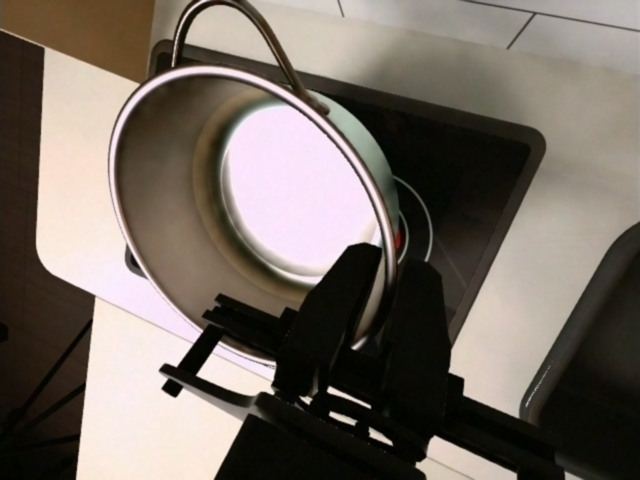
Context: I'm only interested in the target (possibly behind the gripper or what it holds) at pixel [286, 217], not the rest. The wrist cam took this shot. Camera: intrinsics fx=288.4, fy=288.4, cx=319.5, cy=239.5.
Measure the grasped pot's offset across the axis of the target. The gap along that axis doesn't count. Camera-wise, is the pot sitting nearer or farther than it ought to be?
nearer
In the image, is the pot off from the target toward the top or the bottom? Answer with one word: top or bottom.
top
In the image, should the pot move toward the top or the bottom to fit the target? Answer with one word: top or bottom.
bottom
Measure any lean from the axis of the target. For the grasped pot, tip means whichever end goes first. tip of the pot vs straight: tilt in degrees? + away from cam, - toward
-11.2°
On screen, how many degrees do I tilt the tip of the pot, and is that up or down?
14.7°, down
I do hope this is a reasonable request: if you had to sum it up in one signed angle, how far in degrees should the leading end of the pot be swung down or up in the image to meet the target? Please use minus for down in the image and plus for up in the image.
-14.7°
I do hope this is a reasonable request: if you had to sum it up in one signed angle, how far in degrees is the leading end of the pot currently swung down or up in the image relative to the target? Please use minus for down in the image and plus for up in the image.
+14.7°
